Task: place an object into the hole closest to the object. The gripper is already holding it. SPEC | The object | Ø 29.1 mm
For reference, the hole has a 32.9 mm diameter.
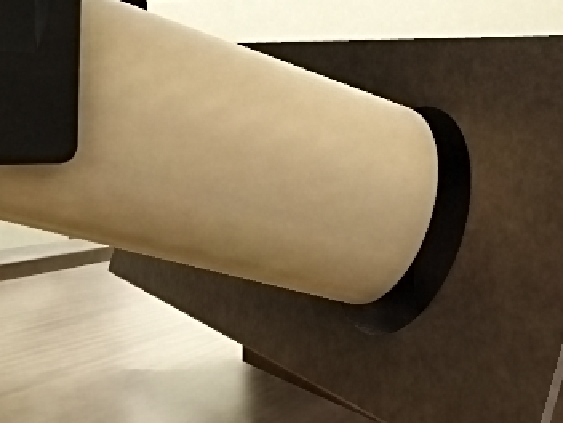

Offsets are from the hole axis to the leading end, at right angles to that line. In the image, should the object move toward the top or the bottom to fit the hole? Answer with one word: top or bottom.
bottom
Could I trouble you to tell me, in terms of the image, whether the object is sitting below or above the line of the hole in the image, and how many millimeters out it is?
Above, 1.1 mm
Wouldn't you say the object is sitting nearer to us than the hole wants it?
No
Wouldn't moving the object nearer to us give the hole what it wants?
Yes
